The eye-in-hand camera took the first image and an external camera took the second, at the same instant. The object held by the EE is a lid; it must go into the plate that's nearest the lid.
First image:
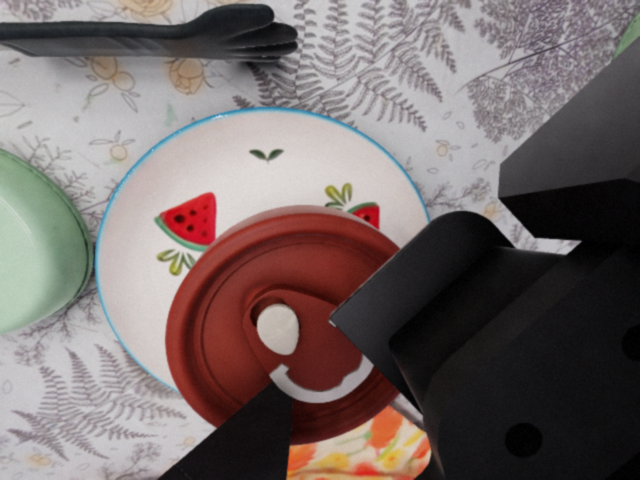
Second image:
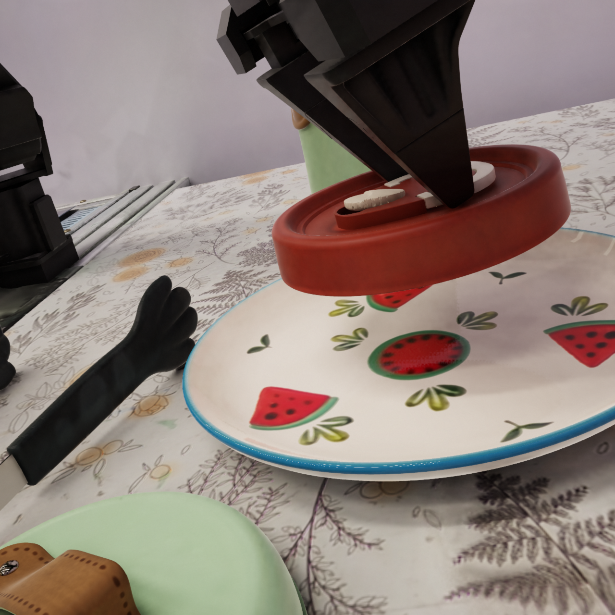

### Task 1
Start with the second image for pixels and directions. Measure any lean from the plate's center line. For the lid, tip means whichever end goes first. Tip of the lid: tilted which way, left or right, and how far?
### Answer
3° to the right
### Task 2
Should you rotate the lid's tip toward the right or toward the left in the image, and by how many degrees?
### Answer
Toward the left, 3°
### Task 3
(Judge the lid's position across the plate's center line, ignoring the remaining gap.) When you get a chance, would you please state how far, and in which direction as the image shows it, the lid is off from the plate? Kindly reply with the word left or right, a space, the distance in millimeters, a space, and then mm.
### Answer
right 4.2 mm
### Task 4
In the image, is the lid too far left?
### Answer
No
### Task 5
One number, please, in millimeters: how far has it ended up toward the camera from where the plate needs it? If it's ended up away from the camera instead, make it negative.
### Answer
-8.5 mm
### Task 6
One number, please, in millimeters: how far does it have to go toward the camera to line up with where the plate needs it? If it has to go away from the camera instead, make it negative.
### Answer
+8.5 mm
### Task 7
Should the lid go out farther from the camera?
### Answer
No
